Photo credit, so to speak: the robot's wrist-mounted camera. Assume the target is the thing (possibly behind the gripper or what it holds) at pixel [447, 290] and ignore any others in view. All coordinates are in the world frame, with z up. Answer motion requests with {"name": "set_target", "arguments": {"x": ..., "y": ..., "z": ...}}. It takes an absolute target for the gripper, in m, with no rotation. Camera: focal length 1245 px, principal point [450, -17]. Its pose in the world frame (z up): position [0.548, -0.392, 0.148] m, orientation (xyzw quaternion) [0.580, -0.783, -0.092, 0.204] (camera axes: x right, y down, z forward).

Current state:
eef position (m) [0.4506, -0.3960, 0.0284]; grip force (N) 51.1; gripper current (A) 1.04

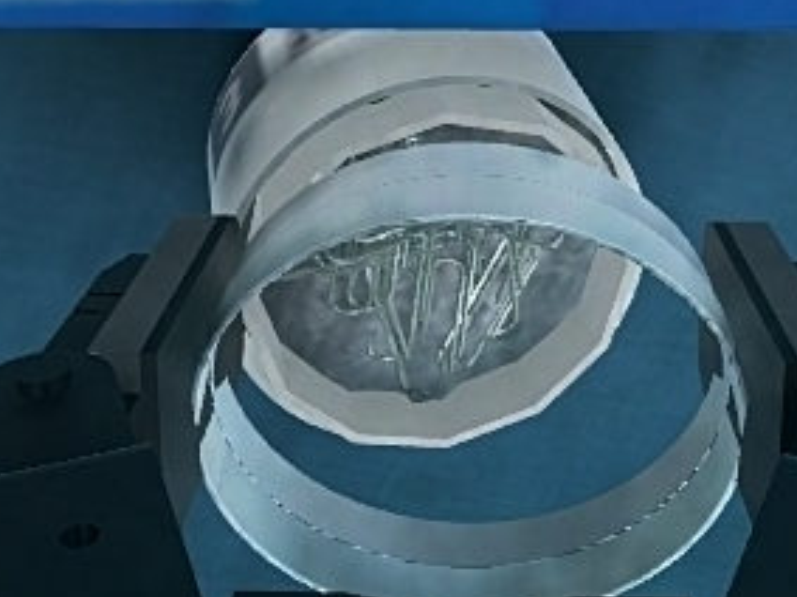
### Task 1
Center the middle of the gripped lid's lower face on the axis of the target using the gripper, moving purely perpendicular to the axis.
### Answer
{"name": "set_target", "arguments": {"x": 0.4478, "y": -0.3960, "z": 0.0284}}
